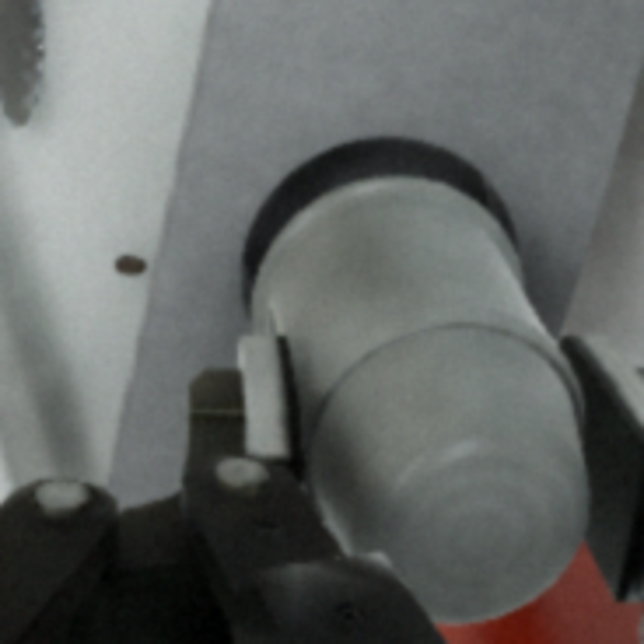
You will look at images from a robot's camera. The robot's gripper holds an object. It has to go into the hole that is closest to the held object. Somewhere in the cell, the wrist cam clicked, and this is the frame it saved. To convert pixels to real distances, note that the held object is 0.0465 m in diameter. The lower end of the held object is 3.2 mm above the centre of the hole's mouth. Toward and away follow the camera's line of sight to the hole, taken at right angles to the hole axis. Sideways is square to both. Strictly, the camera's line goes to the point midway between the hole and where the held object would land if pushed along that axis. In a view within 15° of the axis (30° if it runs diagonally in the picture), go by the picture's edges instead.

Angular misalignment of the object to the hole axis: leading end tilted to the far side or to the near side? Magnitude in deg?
0°
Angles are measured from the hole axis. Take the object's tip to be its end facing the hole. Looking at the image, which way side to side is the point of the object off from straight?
Left
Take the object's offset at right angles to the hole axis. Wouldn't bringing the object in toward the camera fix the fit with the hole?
Yes
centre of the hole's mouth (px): (381, 275)
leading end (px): (388, 306)
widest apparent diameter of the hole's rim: 281 px
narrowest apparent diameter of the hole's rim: 259 px
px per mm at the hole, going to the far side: 5.4
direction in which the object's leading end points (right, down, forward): [0.09, -0.25, 0.96]
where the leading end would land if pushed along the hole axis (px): (385, 299)
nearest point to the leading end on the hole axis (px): (384, 282)
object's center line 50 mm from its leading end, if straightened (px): (434, 455)
